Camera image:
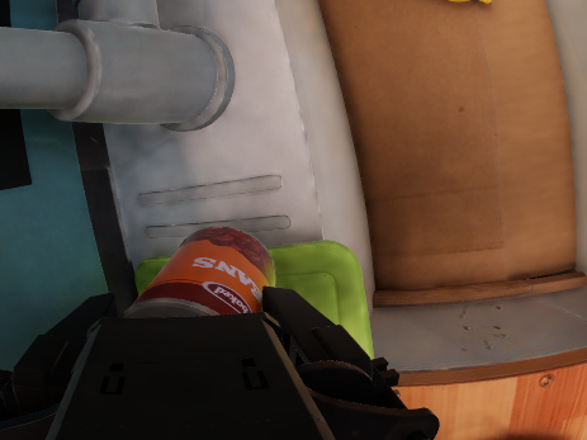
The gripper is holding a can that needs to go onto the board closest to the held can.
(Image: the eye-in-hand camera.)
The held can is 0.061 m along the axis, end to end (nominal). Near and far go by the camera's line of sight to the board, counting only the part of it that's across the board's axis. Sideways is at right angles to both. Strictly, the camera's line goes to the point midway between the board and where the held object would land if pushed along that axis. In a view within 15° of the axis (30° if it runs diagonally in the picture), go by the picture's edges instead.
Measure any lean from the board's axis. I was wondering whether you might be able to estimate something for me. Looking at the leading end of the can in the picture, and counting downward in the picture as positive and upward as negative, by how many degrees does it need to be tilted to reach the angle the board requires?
+14.3°
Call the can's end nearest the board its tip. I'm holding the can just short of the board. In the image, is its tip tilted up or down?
Up
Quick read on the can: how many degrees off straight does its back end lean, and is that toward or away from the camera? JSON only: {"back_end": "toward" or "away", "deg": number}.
{"back_end": "toward", "deg": 8.7}
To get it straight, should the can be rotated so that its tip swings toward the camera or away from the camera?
Toward the camera
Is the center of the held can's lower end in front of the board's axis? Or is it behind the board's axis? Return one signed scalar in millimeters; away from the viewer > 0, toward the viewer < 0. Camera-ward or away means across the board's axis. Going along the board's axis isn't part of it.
-28.3
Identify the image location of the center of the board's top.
(231, 329)
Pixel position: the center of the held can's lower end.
(224, 273)
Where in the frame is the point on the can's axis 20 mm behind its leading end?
(213, 296)
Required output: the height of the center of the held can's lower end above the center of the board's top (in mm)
10.5
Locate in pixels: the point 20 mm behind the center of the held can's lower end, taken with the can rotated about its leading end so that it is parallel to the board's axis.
(199, 292)
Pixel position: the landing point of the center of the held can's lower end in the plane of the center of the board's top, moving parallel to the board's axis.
(235, 264)
